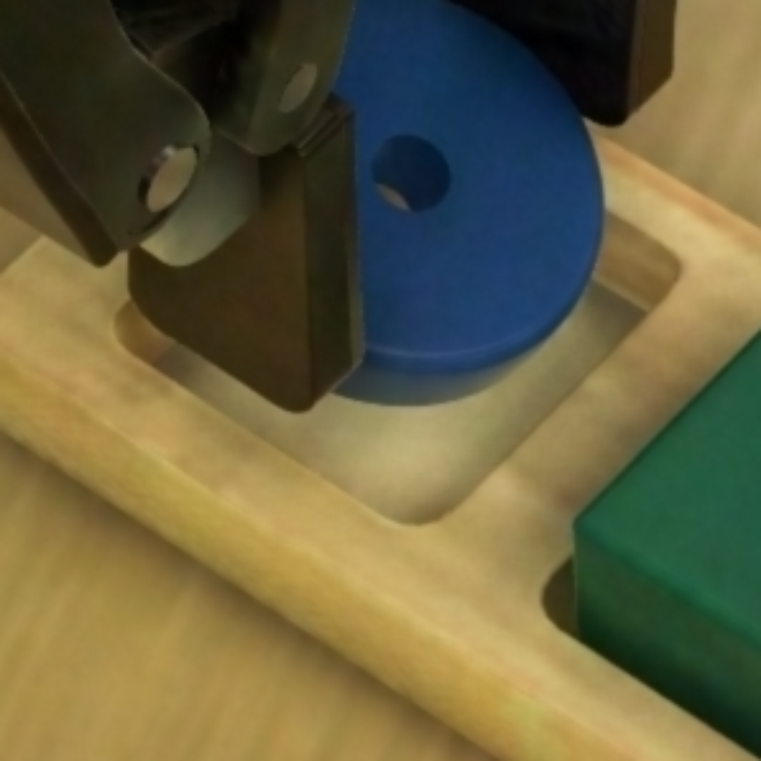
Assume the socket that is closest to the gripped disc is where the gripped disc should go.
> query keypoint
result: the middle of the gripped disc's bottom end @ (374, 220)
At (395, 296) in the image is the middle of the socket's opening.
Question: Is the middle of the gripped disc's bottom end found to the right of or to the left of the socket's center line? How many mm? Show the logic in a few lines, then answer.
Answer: Bottom at (374, 220), socket at (395, 296)
Gap along the axis ≈ 12.6 mm
Pushed straight in, it lands at (382, 306)
Its miss has a component of 13.9 px to the left
Scale that way ≈ 10.83 px/mm
Offset = 13.9 / 10.83 = 1.3 mm
So: Left, 1.3 mm
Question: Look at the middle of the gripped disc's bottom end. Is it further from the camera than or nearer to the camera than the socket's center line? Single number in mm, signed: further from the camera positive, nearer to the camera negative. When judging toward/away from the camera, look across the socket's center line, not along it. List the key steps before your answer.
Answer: Bottom at (374, 220), socket at (395, 296)
Gap along the axis ≈ 12.6 mm
Pushed straight in, it lands at (382, 306)
Its miss has a component of 8.6 px nearer to the camera
Scale that way ≈ 8.48 px/mm
Offset = 8.6 / 8.48 = 1.0 mm
So: -1.0
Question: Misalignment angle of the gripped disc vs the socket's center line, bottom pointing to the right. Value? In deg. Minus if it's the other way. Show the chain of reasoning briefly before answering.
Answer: Bottom at (374, 220)
10 mm back along its center line: (410, 173)
If it were straight, that would be at (368, 149)
The difference has a component of 39.7 px to the right
At about 11.26 px/mm, that's 39.7 / 11.26 = 3.5 mm
Its rear end leans asin(3.5 / 10) = 20° that way, so its bottom points to the left
So: -20
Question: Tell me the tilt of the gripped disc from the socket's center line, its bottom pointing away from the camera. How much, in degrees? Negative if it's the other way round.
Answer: 15
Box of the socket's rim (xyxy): [95, 69, 696, 540]
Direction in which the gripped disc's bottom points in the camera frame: [-0.30, 0.38, 0.88]
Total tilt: 25°
